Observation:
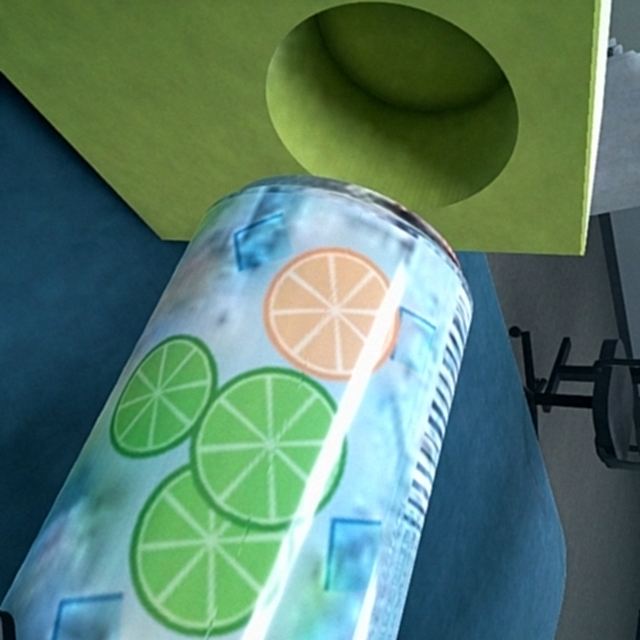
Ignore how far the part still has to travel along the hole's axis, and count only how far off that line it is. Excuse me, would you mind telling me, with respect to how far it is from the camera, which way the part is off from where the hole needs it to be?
Too far from the camera
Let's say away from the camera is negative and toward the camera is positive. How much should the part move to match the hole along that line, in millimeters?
+3.3 mm
